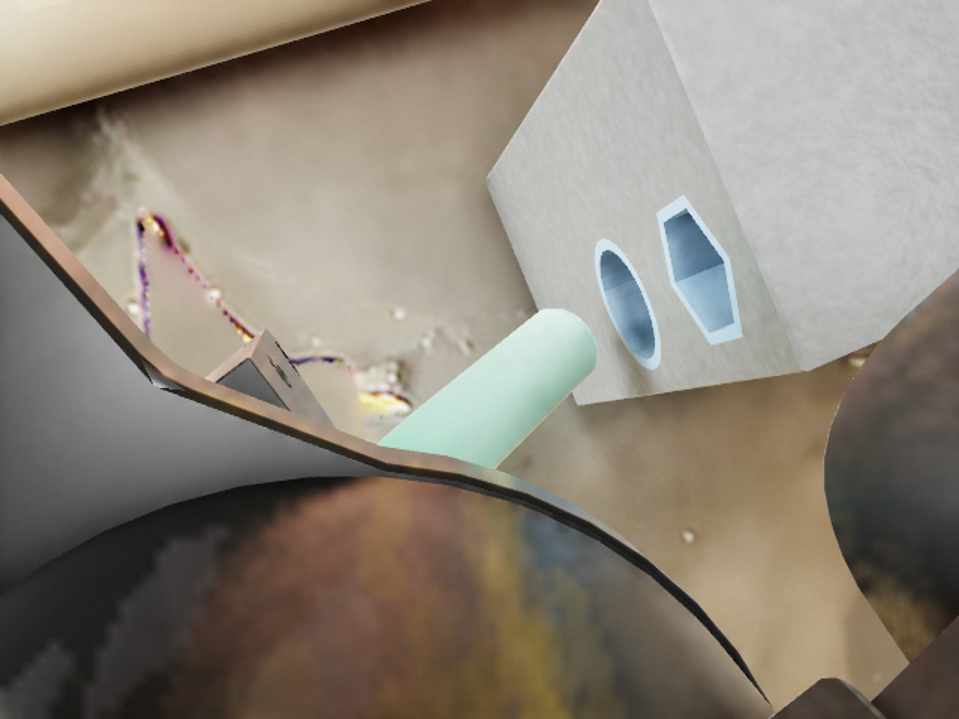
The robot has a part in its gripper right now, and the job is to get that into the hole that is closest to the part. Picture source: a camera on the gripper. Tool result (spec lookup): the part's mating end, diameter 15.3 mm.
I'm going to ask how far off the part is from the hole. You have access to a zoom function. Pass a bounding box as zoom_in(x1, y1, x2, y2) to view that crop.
zoom_in(230, 120, 660, 550)
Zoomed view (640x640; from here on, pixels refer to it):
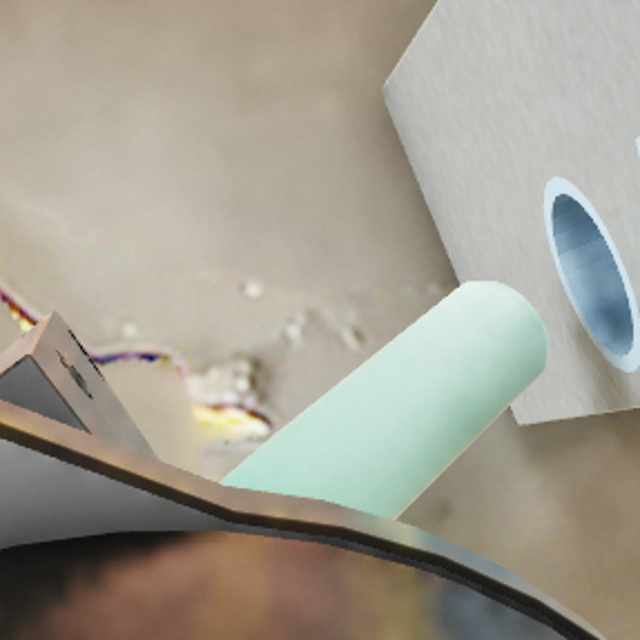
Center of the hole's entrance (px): (591, 275)
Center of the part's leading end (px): (520, 312)
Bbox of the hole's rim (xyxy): [551, 193, 633, 356]
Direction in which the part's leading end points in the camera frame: [0.70, -0.59, 0.40]

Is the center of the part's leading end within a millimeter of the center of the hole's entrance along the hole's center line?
No
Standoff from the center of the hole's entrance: 8.0 mm
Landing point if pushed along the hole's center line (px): (580, 288)
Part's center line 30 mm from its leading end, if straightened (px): (285, 408)

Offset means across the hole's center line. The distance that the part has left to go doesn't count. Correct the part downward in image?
No

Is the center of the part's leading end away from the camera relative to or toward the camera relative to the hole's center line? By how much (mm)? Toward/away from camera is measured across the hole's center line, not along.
Away, 5.7 mm

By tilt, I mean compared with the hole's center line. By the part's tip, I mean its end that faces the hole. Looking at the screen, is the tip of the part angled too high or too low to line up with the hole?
Too high

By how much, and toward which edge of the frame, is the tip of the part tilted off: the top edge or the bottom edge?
17° toward the top edge

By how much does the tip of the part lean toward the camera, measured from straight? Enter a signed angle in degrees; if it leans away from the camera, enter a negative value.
-15°

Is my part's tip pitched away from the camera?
Yes.
